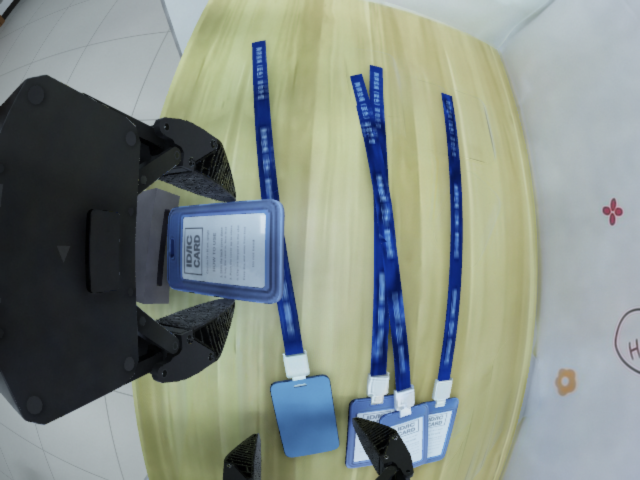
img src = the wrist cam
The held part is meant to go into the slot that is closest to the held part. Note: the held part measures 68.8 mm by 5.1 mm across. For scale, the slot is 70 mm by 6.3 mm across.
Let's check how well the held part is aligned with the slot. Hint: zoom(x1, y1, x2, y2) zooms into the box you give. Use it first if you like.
zoom(120, 140, 330, 350)
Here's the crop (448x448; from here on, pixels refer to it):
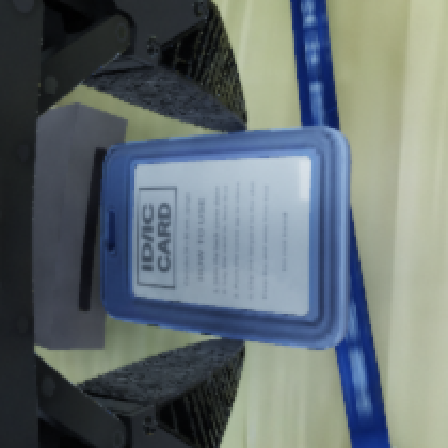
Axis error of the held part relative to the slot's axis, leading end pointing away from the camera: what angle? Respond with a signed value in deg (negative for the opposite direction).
-4
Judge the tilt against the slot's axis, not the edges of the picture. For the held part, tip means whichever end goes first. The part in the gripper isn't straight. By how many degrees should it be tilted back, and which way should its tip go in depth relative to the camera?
4°, tip away from the camera
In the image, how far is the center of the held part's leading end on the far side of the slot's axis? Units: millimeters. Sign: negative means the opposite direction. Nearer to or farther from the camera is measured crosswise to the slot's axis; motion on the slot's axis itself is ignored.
-4
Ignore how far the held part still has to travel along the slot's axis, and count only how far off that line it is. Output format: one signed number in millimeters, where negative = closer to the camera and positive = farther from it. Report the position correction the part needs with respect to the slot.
4
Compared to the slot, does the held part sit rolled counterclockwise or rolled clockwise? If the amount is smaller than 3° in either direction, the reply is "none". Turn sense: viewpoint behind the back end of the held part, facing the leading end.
Counterclockwise
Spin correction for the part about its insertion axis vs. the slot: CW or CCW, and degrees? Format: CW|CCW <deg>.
CW 7
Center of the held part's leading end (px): (103, 230)
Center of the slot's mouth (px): (90, 228)
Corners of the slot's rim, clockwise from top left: (96, 145), (107, 149), (89, 312), (77, 311)
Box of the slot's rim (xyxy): [77, 145, 107, 312]
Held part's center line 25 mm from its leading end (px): (145, 232)
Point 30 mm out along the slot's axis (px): (133, 230)
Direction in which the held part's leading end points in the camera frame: [-0.94, -0.01, 0.33]
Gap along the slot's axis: 16 mm
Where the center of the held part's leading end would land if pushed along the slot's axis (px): (82, 230)
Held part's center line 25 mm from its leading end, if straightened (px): (142, 232)
